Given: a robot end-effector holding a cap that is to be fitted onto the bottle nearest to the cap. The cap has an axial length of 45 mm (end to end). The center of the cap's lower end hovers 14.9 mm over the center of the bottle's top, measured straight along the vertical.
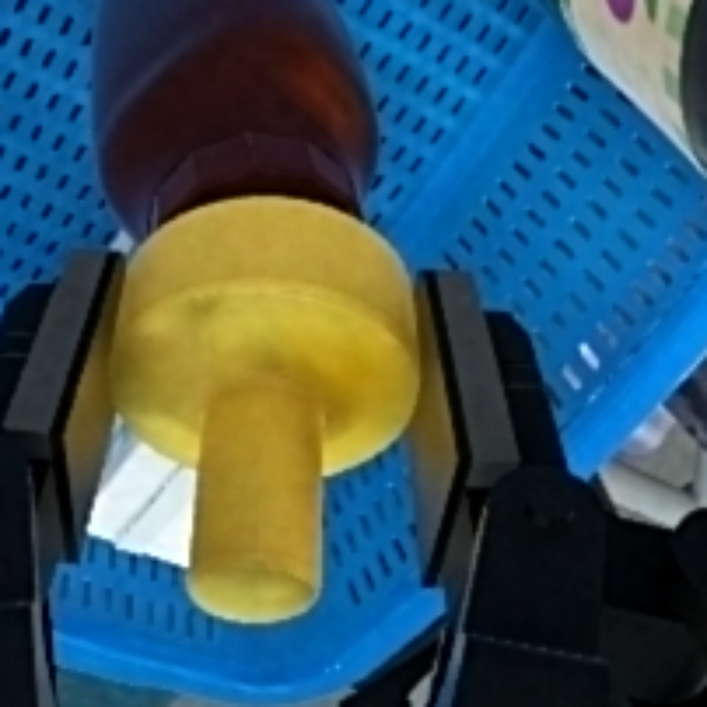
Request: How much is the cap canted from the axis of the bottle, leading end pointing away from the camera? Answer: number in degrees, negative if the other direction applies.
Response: -8
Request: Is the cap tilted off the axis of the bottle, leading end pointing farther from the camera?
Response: no
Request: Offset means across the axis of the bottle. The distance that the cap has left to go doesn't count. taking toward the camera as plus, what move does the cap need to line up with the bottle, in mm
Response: -3 mm
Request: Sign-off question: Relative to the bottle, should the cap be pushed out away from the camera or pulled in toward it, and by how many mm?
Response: Out away from the camera, 3 mm
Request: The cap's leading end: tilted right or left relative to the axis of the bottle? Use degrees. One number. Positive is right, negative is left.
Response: 10
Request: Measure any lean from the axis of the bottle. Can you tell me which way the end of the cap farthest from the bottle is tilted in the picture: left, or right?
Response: Left
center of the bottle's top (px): [262, 262]
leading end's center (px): [267, 307]
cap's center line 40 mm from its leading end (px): [254, 562]
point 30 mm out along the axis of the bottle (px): [289, 392]
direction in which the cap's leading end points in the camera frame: [0.09, -0.62, 0.78]
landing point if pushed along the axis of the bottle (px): [255, 249]
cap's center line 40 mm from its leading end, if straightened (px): [310, 526]
